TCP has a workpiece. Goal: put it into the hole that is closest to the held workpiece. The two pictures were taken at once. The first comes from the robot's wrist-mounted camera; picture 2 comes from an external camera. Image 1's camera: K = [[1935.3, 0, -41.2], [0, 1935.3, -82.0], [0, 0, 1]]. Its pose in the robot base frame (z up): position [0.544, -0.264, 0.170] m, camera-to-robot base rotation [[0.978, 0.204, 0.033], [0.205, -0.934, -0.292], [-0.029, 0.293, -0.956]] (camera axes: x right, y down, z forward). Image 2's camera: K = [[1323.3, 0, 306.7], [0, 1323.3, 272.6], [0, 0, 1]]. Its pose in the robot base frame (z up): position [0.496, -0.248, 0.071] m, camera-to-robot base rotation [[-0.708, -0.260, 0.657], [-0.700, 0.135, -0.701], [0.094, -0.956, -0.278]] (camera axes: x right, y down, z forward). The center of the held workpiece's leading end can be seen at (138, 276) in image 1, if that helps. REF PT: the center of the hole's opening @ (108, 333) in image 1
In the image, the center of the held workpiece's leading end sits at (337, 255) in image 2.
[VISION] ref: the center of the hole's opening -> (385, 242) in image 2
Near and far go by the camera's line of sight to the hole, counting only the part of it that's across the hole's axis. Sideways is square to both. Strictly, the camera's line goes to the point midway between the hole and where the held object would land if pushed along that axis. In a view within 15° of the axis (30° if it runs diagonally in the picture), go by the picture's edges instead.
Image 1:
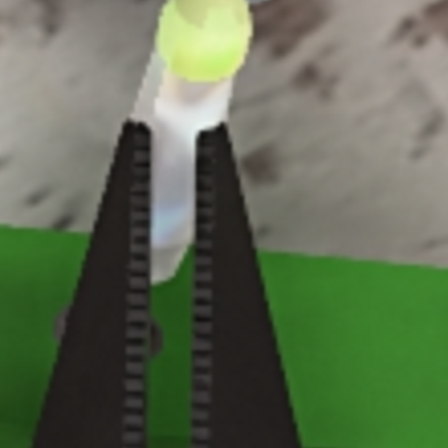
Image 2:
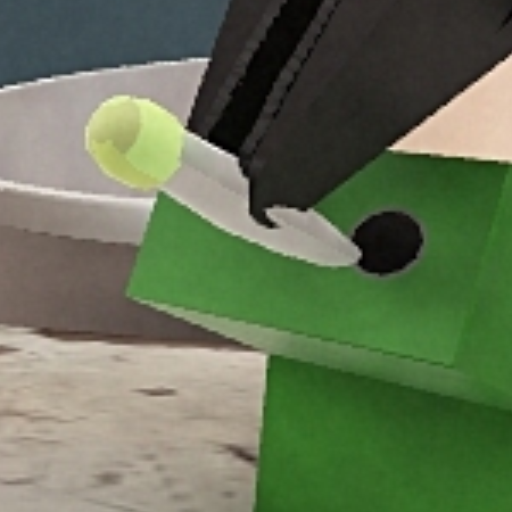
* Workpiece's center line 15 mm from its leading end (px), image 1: (171, 146)
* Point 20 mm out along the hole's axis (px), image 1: (175, 161)
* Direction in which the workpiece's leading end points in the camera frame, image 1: [-0.09, 0.72, 0.69]
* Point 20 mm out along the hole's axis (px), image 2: (237, 159)
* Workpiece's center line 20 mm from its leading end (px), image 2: (195, 173)
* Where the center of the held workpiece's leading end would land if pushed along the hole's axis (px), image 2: (362, 268)
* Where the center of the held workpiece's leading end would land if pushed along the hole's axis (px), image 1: (126, 306)
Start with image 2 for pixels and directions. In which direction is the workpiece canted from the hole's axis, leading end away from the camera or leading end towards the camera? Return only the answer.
Away
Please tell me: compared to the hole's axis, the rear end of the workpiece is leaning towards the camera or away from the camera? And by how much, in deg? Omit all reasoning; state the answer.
5 degrees towards
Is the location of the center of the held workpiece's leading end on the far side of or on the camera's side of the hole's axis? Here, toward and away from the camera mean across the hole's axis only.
Far side
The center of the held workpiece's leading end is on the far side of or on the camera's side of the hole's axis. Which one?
Far side
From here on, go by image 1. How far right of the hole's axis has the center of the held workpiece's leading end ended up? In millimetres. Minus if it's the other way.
0.5
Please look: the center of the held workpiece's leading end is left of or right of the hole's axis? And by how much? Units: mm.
0.5 mm right
